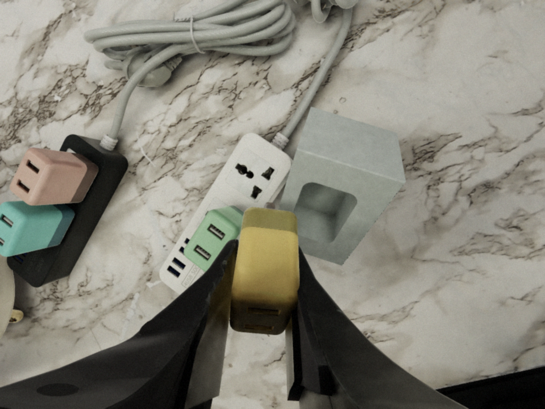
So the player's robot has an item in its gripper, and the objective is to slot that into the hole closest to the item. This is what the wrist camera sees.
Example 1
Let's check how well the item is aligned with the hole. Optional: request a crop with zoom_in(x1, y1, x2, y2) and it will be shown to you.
zoom_in(150, 110, 380, 340)
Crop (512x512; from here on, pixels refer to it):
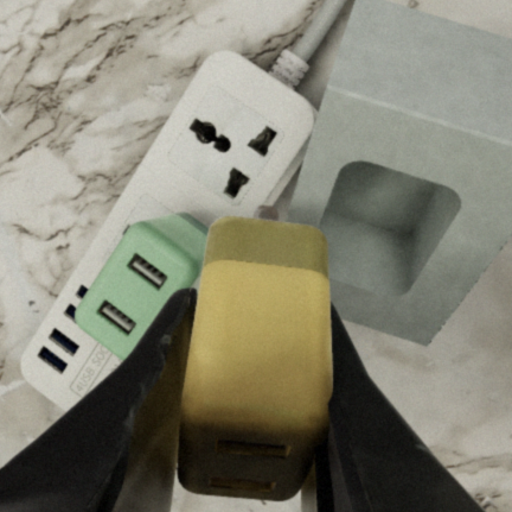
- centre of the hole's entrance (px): (376, 235)
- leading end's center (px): (263, 223)
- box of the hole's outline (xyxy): [302, 154, 470, 301]
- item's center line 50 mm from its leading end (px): (251, 406)
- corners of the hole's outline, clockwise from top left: (345, 154), (470, 193), (402, 301), (302, 269)
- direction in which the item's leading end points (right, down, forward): [0.04, -0.72, 0.69]
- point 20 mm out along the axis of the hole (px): (367, 295)
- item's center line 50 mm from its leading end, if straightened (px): (201, 396)
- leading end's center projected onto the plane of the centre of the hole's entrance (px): (268, 210)
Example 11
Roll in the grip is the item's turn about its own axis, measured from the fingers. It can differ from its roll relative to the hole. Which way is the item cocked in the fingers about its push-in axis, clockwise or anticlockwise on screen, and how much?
clockwise, 6°
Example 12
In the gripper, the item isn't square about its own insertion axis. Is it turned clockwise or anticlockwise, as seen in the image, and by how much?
clockwise, 6°
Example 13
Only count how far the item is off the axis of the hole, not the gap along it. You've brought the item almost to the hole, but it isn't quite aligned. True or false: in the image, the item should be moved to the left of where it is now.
False
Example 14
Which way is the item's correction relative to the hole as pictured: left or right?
Right
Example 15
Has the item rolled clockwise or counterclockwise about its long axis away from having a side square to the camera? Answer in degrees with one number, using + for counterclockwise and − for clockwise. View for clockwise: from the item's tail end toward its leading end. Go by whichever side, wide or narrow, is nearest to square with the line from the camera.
-5
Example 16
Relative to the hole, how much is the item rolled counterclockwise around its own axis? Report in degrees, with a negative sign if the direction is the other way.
3
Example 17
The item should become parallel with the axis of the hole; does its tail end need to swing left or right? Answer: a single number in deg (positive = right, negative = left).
-12
